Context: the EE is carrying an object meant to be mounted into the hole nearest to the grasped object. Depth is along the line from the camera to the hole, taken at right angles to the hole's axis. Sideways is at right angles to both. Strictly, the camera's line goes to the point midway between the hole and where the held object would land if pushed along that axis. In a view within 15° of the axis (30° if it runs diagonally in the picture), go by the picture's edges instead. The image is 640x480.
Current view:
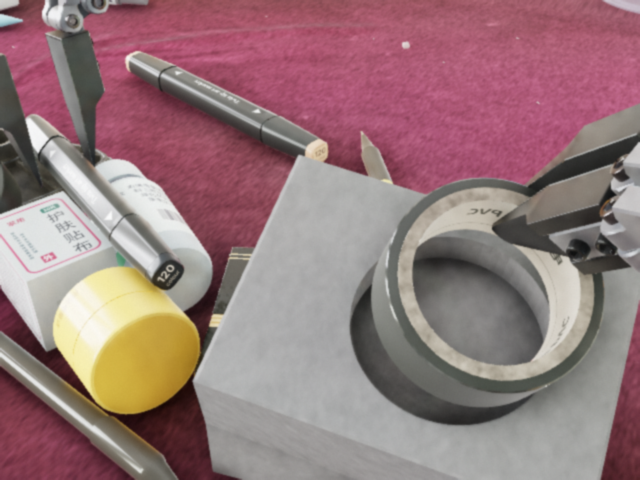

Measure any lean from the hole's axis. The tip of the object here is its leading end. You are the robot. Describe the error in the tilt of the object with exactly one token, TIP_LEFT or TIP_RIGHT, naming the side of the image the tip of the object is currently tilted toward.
TIP_LEFT
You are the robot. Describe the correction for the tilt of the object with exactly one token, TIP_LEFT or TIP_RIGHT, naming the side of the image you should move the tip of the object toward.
TIP_RIGHT
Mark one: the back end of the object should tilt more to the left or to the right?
left
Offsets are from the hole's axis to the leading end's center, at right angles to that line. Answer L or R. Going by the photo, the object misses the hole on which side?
R
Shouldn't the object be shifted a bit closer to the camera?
Yes
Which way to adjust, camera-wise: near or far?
Near.
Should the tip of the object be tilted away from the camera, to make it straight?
No
